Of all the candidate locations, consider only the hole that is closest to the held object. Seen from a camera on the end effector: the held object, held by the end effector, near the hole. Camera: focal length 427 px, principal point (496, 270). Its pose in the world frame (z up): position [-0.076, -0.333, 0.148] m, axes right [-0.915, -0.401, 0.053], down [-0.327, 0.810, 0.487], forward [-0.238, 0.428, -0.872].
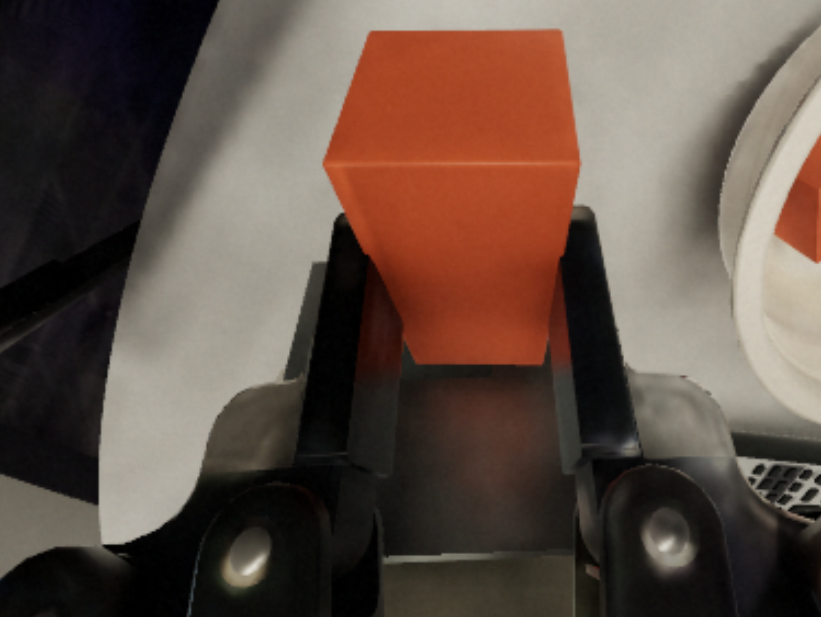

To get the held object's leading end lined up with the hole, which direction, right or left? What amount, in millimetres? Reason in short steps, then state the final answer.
Leading end at (481, 308), hole at (433, 323)
Gap along the axis ≈ 8.1 mm
Pushed straight in, it lands at (482, 323)
Its miss has a component of 48.1 px right
Scale that way ≈ 3.86 px/mm
Offset = 48.1 / 3.86 = 12.5 mm
Answer: Left, 12.5 mm

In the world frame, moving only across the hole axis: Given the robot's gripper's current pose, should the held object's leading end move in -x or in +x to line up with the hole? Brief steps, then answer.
Move right ≈ -12.5 mm, along [-0.85, -0.50, -0.14]
Move away from the camera ≈ 3.1 mm, along [0.34, -0.32, -0.88]
x: -12.5 × -0.85 + 3.1 × 0.34 = 11.7 mm
Answer: +x

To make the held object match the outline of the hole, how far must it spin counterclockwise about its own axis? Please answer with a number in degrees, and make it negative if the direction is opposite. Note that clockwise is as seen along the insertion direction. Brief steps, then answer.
Across its leading end, its midline runs from (422, 308) to (540, 308)
Matched to the hole, that would run from (421, 310) to (540, 306)
So it's rolled about 3° clockwise
Answer: 3

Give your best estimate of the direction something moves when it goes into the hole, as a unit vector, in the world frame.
[-0.40, 0.80, -0.45]

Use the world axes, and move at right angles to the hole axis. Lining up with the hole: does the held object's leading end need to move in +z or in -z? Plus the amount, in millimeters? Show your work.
Move right ≈ -12.5 mm, along [-0.85, -0.50, -0.14]
Move away from the camera ≈ 3.1 mm, along [0.34, -0.32, -0.88]
z: -12.5 × -0.14 + 3.1 × -0.88 = -1.0 mm
Answer: -z, 1.0 mm

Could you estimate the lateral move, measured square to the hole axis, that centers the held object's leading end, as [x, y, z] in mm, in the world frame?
[11.7, 5.3, -1.0]

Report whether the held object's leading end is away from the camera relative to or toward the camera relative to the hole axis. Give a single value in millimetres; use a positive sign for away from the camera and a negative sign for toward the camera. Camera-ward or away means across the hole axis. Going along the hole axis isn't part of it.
-3.1

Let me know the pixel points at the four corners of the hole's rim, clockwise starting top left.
(382, 277), (489, 273), (492, 376), (368, 381)

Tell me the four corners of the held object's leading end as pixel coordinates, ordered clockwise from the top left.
(428, 259), (538, 260), (543, 366), (414, 364)

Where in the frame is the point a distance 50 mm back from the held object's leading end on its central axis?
(465, 144)

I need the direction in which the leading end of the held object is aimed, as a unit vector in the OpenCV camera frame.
[0.02, 0.56, 0.83]

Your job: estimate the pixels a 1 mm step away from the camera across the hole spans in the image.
3.4

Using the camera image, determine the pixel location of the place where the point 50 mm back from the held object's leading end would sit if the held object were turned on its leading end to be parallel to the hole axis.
(464, 143)
